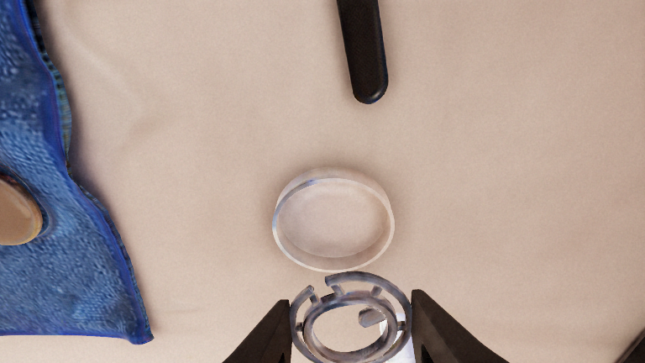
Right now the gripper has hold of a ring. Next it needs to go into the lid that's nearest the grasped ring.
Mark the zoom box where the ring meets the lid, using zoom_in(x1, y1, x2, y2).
zoom_in(150, 53, 460, 363)
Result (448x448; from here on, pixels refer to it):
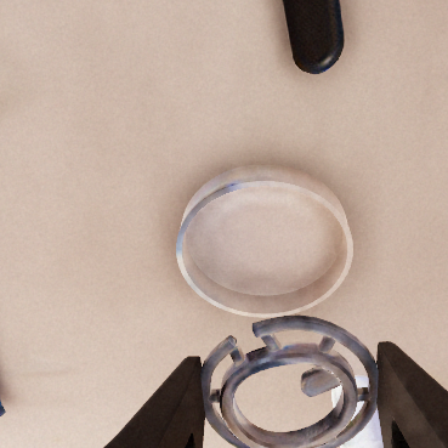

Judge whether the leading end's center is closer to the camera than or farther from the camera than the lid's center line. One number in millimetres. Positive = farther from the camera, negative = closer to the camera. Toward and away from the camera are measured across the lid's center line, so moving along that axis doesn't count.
5.2

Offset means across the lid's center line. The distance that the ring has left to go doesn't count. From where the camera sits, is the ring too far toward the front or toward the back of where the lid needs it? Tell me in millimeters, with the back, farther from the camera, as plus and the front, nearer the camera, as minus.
+5.2 mm

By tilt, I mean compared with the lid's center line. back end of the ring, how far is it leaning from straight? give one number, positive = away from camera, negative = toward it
-8°

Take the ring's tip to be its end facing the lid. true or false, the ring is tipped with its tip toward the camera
false

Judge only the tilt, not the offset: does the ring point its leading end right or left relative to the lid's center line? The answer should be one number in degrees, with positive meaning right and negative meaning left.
1

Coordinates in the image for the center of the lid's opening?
(264, 255)

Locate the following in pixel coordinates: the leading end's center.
(285, 387)

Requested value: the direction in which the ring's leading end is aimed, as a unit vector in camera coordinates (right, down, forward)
[0.03, -0.42, 0.91]

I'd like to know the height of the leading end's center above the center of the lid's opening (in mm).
37.0 mm

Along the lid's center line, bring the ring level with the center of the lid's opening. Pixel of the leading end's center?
(279, 269)
